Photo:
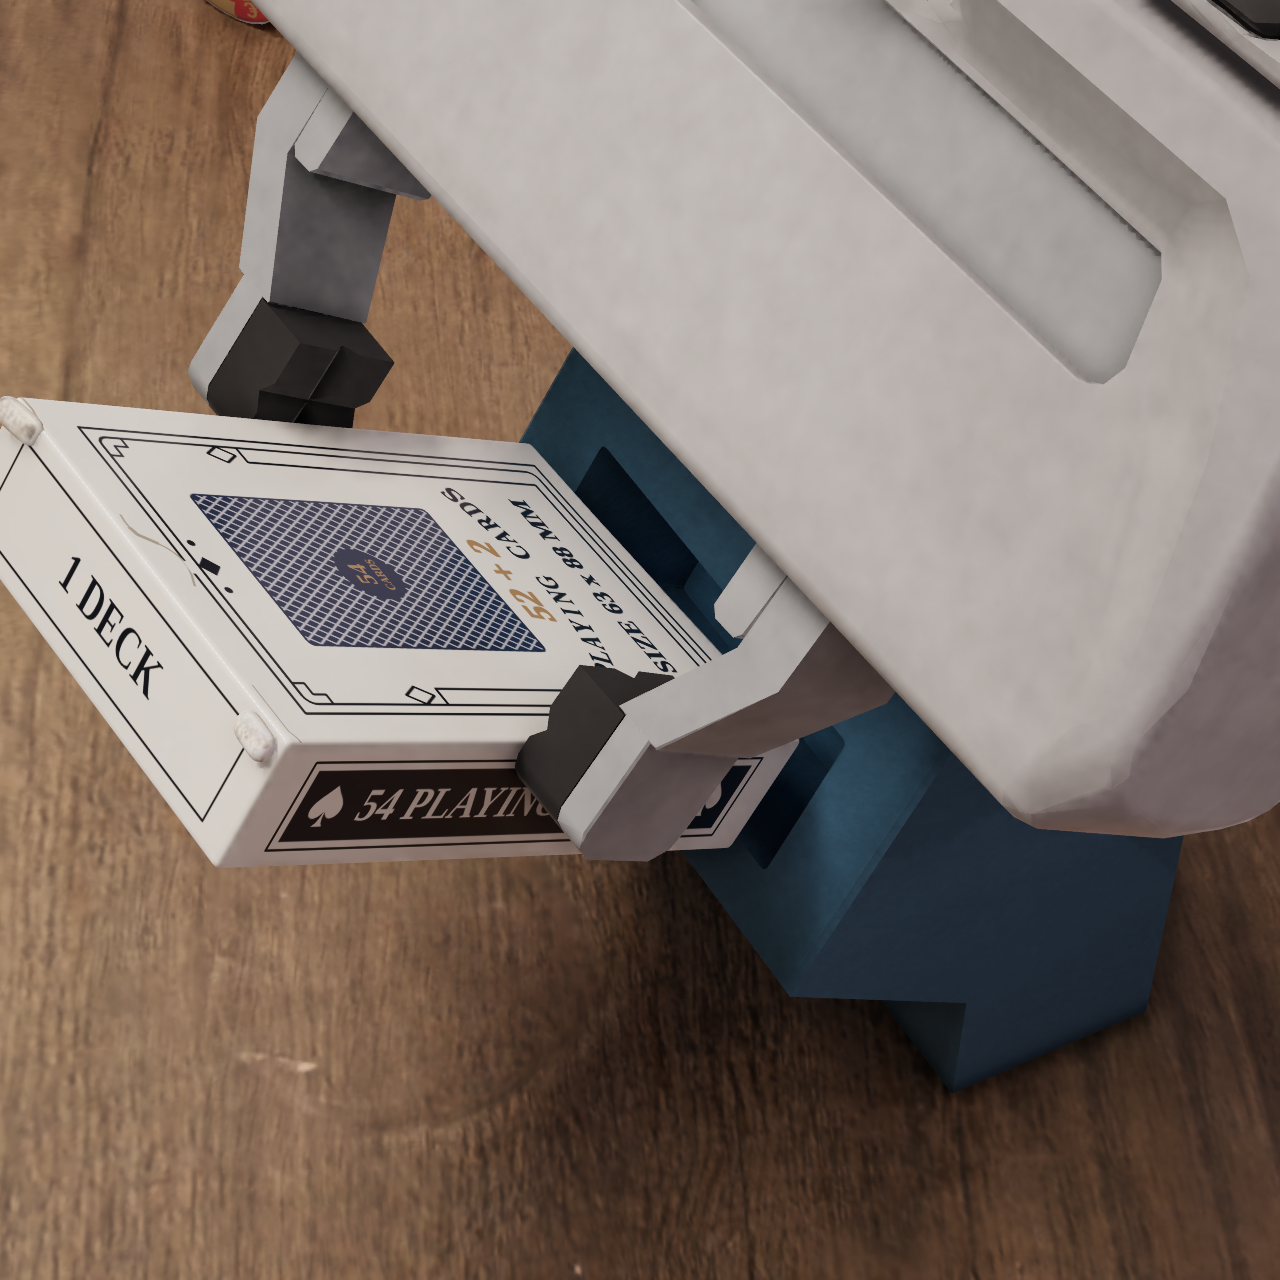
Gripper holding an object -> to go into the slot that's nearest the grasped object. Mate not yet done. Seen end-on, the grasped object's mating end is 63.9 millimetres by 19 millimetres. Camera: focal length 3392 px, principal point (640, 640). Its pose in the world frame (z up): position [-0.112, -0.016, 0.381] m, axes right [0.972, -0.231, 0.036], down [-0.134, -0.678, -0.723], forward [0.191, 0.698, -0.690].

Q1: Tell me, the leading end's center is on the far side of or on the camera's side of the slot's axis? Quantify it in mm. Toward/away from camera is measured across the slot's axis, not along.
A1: Camera's side, 1 mm
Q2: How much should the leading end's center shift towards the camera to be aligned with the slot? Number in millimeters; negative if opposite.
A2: -1
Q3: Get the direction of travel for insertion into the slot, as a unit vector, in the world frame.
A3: [0.83, 0.23, -0.50]
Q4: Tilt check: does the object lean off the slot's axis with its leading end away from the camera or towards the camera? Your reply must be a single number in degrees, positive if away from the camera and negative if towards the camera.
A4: 7
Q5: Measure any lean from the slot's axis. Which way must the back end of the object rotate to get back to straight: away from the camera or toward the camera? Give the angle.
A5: Away from the camera, 7°
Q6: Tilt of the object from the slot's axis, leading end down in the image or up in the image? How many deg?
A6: Up, 4 degrees
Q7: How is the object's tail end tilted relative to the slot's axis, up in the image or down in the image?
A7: Down
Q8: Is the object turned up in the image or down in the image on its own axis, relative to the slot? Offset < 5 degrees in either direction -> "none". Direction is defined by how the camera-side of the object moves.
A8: none
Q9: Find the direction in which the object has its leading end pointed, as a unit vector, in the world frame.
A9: [0.79, 0.35, -0.51]
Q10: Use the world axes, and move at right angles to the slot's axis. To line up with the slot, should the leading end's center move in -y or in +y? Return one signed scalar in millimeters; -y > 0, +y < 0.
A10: 0
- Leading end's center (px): (629, 640)
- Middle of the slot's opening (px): (681, 650)
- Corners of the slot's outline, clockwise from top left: (603, 443), (847, 743), (764, 871), (531, 566)
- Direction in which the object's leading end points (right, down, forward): [0.67, 0.02, 0.75]
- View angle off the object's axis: 42 degrees
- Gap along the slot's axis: 10 mm
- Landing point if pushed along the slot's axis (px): (684, 647)
